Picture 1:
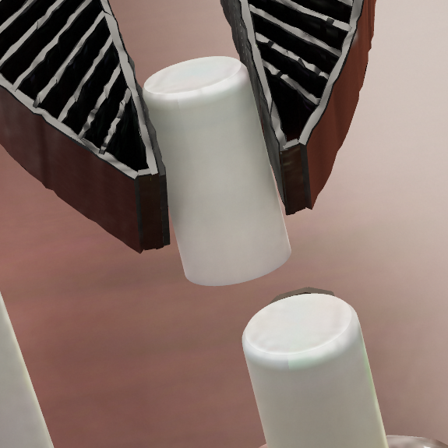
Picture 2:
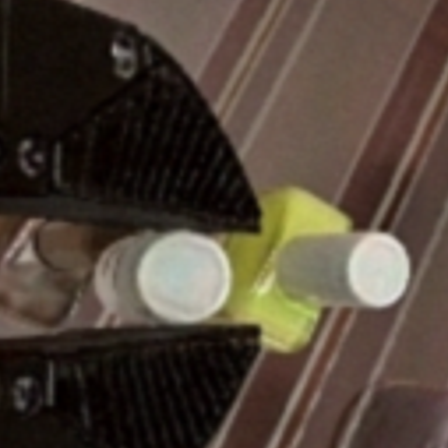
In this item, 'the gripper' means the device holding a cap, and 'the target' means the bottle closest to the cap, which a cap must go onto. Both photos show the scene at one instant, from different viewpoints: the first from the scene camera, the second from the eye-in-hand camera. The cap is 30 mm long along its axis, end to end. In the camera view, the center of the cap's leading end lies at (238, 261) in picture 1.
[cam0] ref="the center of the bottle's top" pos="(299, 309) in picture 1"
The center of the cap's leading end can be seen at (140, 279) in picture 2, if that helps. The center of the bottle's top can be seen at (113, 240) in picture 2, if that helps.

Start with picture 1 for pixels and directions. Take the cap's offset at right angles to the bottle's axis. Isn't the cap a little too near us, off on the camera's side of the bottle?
Yes

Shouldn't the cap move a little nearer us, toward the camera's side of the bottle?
No

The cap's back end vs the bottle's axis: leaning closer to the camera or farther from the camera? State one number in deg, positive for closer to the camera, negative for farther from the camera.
-7.9

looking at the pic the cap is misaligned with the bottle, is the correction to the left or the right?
to the right

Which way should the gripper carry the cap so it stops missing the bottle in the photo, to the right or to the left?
It should carry it to the right.

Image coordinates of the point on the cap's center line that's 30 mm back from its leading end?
(192, 75)

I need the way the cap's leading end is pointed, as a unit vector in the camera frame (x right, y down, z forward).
[0.21, 0.90, 0.38]

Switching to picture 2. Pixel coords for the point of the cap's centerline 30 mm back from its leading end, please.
(184, 277)

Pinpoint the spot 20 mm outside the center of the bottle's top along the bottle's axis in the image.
(153, 238)

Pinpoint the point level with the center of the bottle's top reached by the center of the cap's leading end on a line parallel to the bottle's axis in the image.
(118, 278)

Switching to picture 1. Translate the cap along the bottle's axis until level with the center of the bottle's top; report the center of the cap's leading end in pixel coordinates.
(254, 326)

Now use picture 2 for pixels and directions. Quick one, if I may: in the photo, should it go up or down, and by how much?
Up, 7 mm

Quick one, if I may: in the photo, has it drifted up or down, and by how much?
Down, 7 mm
